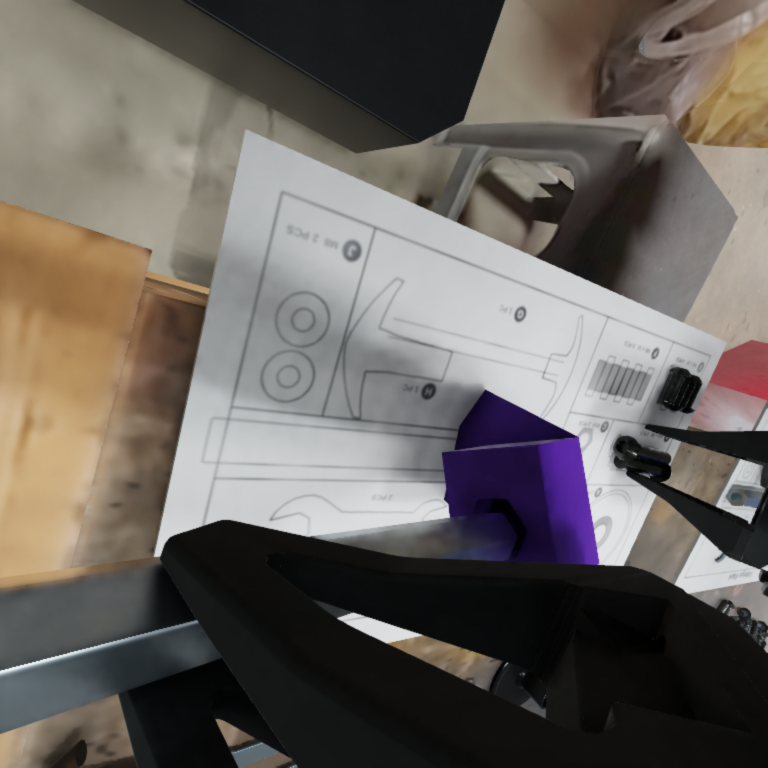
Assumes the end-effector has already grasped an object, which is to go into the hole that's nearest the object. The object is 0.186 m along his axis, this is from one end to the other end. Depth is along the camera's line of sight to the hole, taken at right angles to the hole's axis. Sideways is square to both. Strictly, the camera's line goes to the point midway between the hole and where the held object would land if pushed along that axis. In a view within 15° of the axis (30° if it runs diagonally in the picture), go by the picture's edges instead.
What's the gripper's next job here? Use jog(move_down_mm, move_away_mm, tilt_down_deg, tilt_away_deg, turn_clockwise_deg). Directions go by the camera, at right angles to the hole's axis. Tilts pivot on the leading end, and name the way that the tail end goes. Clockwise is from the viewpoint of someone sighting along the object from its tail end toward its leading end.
jog(-2.0, -0.2, 5, 8, 0)
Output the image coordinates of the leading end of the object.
(494, 536)
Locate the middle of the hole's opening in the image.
(496, 528)
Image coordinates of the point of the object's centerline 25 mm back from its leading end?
(461, 543)
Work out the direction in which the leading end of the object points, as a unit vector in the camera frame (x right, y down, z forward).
[0.61, 0.16, 0.78]
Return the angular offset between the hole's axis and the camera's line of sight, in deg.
33
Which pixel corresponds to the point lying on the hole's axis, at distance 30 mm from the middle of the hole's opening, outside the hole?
(450, 548)
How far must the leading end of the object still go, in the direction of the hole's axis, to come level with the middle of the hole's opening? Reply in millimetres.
3.0 mm
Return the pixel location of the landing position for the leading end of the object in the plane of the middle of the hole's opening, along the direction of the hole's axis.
(498, 534)
